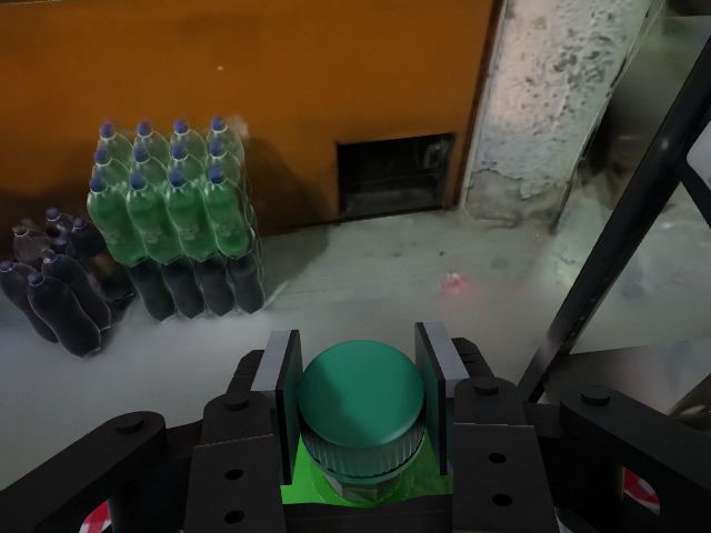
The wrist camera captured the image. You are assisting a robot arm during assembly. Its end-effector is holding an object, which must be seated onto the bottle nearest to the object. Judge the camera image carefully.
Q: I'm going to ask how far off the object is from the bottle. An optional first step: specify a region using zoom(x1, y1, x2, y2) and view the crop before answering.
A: zoom(250, 303, 480, 533)
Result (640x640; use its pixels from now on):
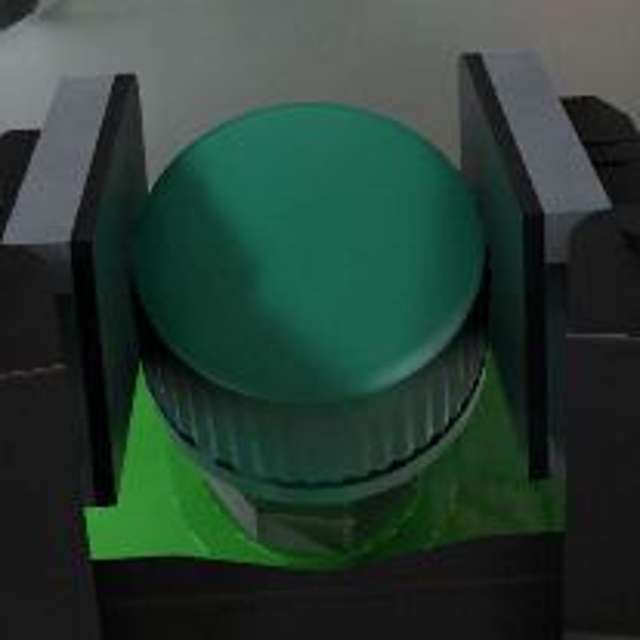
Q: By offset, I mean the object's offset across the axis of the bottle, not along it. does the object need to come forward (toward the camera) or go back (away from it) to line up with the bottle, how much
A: back, 3.7 mm
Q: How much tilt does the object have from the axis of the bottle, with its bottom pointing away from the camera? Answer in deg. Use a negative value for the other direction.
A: -9
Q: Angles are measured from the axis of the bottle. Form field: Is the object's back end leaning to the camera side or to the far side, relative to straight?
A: The back end leans 9° to the far side.
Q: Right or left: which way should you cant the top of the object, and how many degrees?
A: Right, 2 degrees
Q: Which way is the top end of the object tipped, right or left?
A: It's tipped left.
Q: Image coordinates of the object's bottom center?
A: (313, 338)
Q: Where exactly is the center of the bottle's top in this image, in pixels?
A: (315, 398)
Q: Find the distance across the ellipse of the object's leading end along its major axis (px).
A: 345 px
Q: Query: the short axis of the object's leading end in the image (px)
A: 308 px
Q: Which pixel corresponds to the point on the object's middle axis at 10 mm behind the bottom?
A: (310, 278)
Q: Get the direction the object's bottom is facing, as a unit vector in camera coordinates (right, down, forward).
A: [0.04, 0.71, 0.70]
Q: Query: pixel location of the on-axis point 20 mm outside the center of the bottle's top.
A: (316, 325)
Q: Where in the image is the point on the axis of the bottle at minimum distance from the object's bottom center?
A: (316, 300)
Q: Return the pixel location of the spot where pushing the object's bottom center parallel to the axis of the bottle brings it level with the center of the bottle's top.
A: (312, 433)
